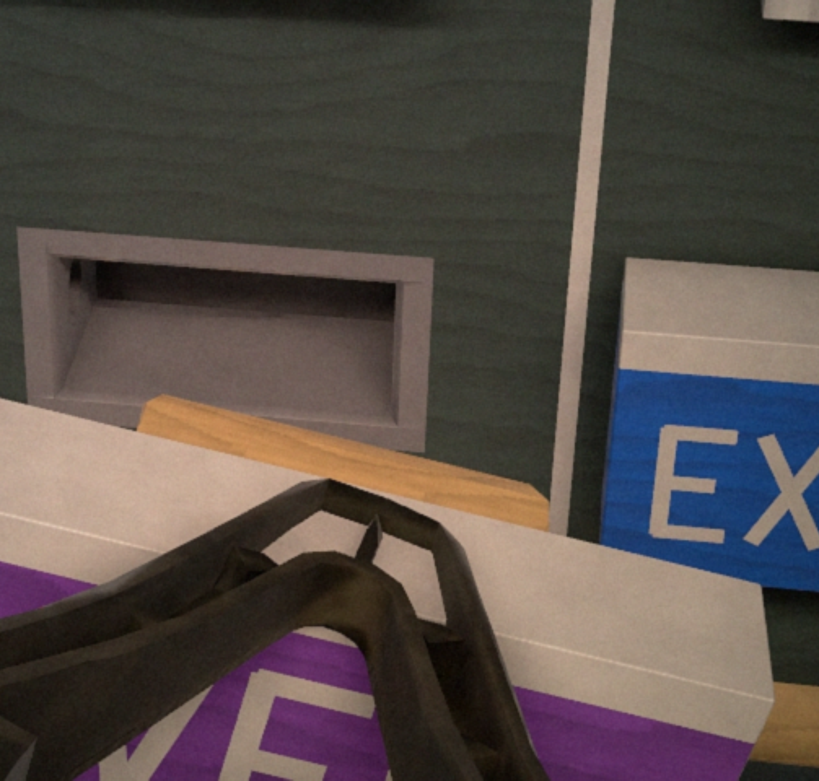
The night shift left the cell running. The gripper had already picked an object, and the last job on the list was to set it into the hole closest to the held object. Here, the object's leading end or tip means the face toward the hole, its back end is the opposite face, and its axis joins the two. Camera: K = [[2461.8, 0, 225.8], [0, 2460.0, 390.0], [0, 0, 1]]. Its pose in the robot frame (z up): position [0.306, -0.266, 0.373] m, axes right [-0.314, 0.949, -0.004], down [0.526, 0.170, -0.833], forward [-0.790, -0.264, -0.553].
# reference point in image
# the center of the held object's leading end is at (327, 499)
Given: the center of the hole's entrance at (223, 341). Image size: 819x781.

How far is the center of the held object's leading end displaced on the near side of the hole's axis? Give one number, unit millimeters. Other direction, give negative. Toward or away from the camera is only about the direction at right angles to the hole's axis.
21.2
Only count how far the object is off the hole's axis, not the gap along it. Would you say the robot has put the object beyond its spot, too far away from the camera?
No
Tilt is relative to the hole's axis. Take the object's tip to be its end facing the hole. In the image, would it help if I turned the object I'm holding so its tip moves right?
Yes
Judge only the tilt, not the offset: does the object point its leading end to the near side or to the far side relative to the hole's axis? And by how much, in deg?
1.1 degrees to the far side
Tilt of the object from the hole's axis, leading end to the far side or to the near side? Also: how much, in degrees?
1.1 degrees to the far side
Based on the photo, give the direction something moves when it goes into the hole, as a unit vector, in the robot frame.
[-0.99, -0.16, 0.01]
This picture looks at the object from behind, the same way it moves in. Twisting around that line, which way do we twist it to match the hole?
Counterclockwise.
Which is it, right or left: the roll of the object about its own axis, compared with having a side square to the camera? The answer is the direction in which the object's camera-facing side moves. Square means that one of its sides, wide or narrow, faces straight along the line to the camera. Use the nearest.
Right
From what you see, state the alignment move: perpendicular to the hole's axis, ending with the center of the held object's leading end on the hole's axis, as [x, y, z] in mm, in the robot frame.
[2.8, -18.8, -17.8]
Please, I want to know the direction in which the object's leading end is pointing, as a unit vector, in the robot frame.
[-0.98, -0.21, 0.00]
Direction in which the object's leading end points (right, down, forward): [0.10, -0.55, 0.83]
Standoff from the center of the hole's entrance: 53.6 mm
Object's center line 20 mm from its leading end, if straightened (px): (301, 627)
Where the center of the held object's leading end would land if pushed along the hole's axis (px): (384, 225)
